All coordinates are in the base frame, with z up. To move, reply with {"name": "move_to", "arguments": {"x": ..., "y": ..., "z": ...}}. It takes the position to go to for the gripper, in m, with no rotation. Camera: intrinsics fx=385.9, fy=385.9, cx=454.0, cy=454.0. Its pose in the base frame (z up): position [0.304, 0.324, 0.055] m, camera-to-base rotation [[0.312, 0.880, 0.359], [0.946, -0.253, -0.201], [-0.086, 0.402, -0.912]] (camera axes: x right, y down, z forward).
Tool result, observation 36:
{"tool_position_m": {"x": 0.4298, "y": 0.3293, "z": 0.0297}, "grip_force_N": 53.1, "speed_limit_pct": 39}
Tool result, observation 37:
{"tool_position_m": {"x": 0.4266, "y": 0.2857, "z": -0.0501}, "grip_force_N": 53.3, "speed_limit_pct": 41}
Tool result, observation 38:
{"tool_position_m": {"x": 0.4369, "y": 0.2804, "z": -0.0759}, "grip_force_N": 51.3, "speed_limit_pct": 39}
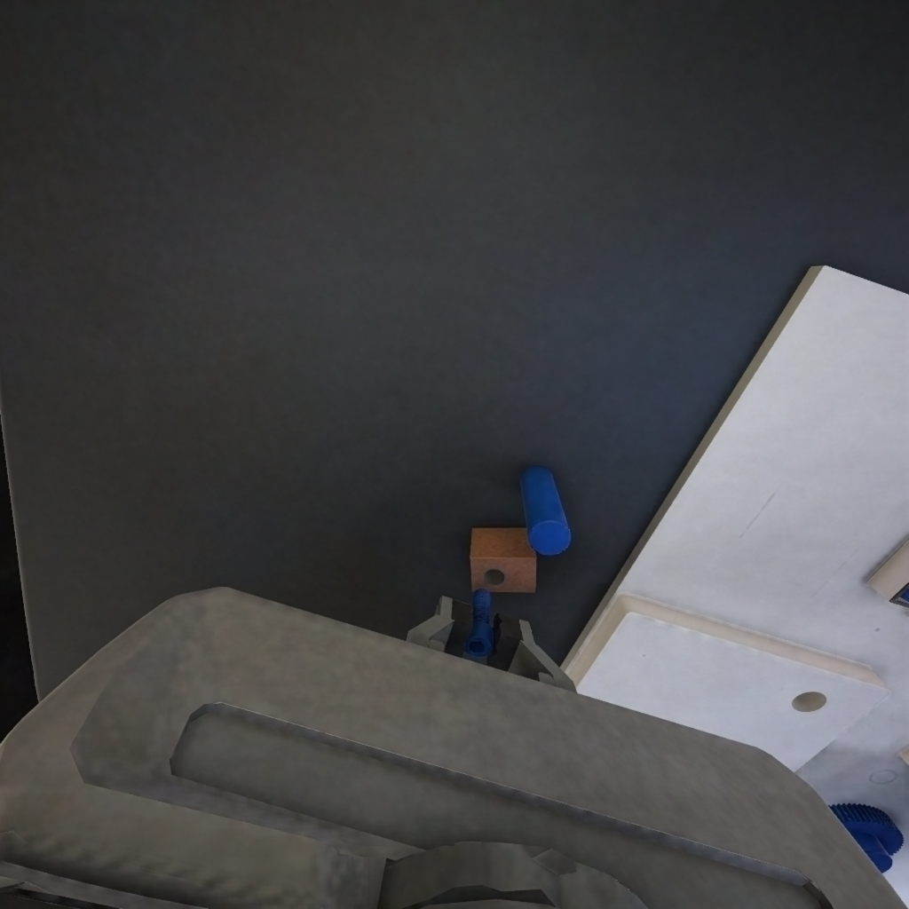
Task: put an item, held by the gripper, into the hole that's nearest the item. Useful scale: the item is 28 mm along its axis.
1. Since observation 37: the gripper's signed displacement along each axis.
{"x": 0.0103, "y": -0.0053, "z": -0.0258}

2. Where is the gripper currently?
{"x": 0.4369, "y": 0.2804, "z": -0.0759}

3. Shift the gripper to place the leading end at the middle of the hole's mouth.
{"name": "move_to", "arguments": {"x": 0.4338, "y": 0.2873, "z": -0.0827}}

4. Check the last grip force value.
51.3 N

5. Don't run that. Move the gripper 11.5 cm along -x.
{"name": "move_to", "arguments": {"x": 0.3219, "y": 0.2804, "z": -0.0759}}
